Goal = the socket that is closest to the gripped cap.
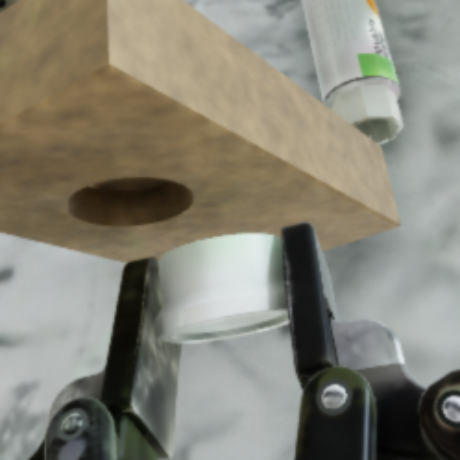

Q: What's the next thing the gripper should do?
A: Swing the gripped cap's tail end 3° left and 4° to the near side, pivoting on its leading end. Move the gripped cap 20 mm left and 6 mm to the far side. Then slide it straight in.
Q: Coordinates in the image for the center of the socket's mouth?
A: [131, 203]
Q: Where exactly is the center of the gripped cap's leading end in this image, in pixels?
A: [221, 252]
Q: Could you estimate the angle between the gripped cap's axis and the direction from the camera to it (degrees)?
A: 76
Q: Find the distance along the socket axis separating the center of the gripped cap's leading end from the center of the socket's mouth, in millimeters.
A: 16
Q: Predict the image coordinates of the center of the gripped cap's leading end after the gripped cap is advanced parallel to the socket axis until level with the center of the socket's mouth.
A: [213, 187]
